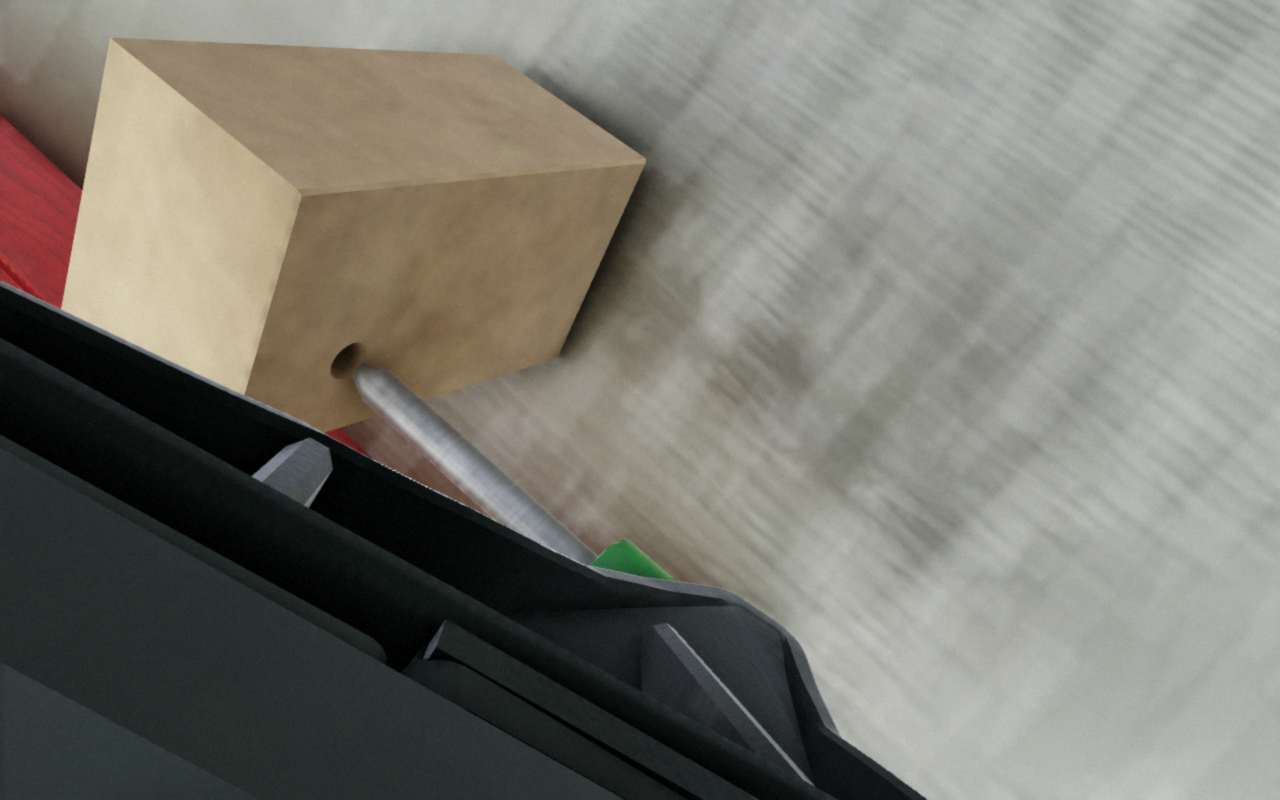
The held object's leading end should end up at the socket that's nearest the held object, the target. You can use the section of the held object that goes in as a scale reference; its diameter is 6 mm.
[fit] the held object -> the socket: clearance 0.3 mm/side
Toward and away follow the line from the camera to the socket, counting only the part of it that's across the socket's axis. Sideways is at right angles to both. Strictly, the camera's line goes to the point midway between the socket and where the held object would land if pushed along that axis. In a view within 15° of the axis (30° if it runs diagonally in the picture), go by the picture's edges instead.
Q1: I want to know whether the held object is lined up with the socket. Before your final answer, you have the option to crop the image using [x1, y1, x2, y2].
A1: [280, 290, 500, 510]
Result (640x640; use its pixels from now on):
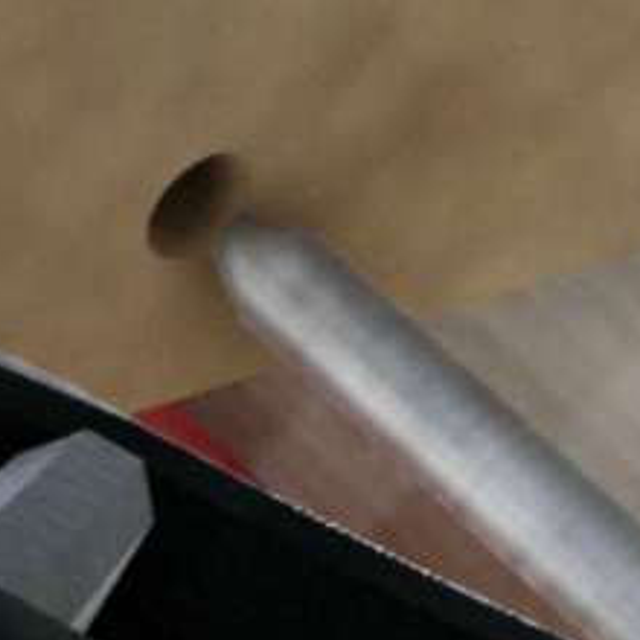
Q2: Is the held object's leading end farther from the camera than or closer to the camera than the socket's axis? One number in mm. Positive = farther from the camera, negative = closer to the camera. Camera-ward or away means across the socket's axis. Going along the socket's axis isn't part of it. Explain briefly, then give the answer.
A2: Leading end at [230, 232], socket at [199, 206]
Gap along the axis ≈ 0.4 mm
Pushed straight in, it lands at [225, 228]
Its miss has a component of 34.0 px farther from the camera
Scale that way ≈ 10.39 px/mm
Offset = 34.0 / 10.39 = 3.3 mm
Answer: +3.3
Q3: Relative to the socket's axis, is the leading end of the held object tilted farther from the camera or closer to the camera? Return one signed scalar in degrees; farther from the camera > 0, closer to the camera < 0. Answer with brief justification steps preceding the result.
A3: Leading end at [230, 232]
20 mm back along its center line: [496, 472]
If it were straight, that would be at [494, 461]
The difference has a component of 10.0 px farther from the camera
At about 8.52 px/mm, that's 10.0 / 8.52 = 1.2 mm
Its back end leans asin(1.2 / 20) = 3° that way, so its leading end points closer to the camera
Answer: -3
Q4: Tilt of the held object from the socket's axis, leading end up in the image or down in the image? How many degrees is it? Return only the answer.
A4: 1° up
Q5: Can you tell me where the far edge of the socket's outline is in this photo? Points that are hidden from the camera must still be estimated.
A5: [225, 229]
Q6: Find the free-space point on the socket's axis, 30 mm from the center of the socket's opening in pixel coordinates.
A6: [608, 562]
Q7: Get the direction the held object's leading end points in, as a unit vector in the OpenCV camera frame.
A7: [-0.74, -0.61, 0.28]
